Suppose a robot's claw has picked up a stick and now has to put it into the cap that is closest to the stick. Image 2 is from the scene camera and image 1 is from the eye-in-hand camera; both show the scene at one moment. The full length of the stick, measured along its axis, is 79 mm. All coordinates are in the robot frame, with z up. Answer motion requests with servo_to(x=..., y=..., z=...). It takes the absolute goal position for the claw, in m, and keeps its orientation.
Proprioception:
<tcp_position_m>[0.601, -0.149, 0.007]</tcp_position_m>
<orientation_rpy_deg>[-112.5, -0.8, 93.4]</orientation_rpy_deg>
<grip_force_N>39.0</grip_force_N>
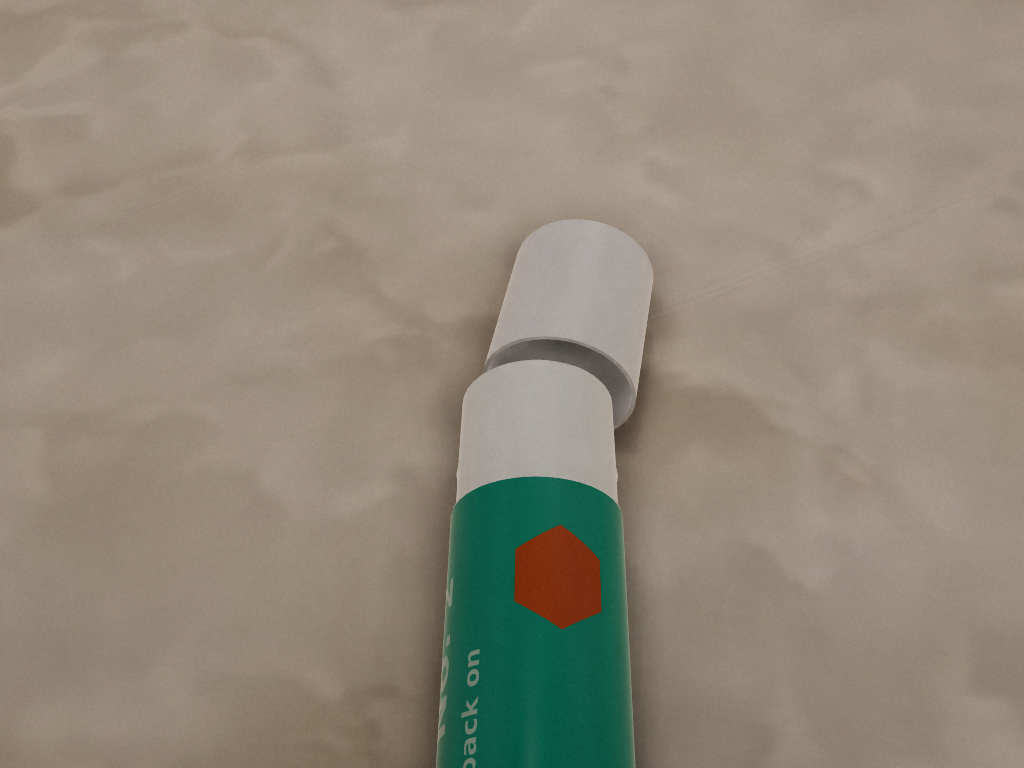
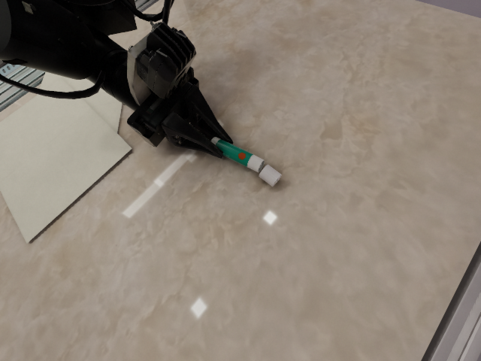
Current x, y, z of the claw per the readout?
[0.601, -0.149, 0.007]
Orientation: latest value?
[-112.5, -0.8, 93.4]
